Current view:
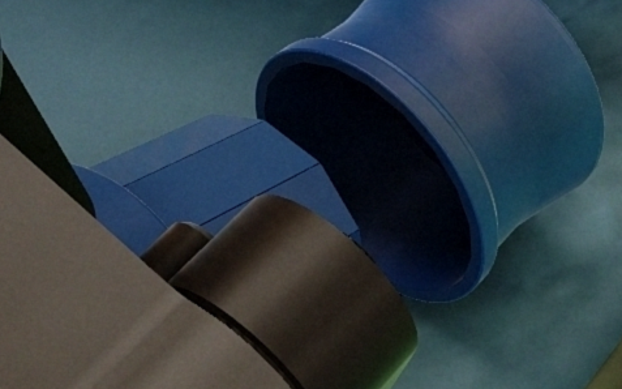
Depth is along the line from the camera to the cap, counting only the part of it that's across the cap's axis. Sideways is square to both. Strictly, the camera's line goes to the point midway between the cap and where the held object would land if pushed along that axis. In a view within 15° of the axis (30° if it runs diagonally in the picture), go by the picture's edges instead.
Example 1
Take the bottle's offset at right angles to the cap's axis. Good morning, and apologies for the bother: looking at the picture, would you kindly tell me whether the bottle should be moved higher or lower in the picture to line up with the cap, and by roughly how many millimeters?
Lower, by 3 mm
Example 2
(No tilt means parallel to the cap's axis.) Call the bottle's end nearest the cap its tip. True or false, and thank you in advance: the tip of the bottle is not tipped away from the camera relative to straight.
False
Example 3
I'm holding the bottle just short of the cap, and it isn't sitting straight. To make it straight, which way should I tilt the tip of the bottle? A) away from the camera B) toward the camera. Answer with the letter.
B
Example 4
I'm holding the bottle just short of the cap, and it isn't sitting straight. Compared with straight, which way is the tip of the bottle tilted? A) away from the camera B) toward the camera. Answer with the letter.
A
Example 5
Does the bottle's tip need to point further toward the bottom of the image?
No
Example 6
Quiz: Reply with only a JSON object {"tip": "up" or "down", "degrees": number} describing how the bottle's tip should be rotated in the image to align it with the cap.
{"tip": "up", "degrees": 8}
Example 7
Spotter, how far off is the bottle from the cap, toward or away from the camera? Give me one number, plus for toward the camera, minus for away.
-1 mm
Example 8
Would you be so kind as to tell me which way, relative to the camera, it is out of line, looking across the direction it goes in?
Away from the camera
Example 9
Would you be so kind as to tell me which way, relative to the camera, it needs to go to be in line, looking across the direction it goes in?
Toward the camera
